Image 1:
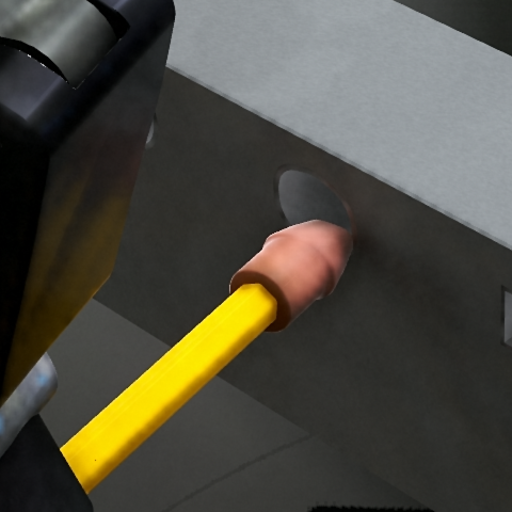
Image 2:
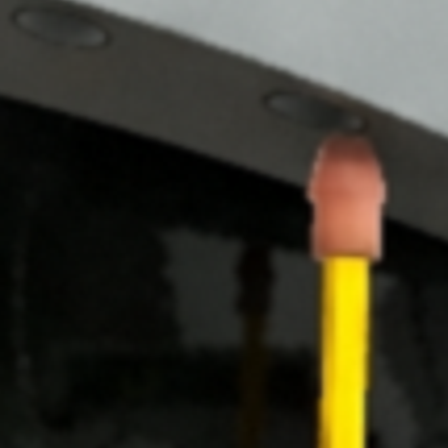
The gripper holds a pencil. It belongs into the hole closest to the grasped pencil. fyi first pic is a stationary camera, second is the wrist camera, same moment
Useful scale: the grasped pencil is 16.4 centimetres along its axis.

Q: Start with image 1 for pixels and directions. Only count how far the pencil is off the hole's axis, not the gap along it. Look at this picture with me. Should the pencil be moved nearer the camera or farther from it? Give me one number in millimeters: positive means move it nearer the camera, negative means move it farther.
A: -4.9 mm
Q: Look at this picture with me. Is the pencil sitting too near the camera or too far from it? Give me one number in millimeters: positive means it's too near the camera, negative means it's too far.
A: +4.9 mm
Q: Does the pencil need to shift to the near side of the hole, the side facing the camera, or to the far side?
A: far
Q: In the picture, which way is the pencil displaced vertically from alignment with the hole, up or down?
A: Down
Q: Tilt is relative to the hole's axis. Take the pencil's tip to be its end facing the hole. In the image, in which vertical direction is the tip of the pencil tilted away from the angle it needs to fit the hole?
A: Up
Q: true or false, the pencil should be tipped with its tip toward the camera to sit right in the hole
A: true
